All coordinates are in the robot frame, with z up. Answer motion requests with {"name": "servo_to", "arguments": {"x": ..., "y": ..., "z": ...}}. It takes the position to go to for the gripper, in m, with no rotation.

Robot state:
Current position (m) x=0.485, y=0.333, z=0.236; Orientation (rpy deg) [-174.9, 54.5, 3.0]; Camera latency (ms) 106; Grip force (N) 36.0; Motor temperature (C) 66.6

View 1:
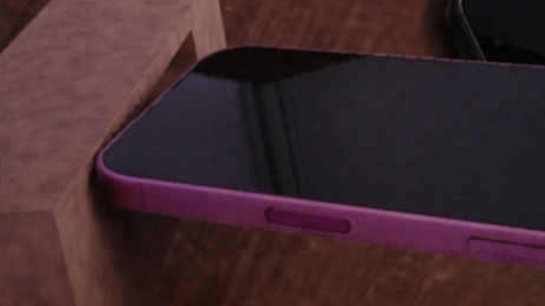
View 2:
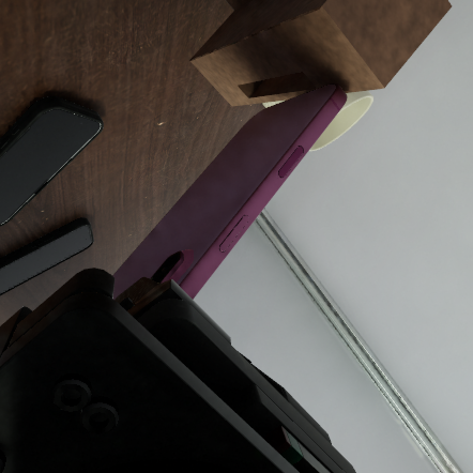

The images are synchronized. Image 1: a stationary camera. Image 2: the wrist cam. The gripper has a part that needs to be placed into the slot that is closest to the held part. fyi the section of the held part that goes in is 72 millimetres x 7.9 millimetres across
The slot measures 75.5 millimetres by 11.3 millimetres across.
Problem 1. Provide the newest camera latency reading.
106 ms
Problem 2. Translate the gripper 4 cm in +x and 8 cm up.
{"name": "servo_to", "arguments": {"x": 0.525, "y": 0.333, "z": 0.316}}
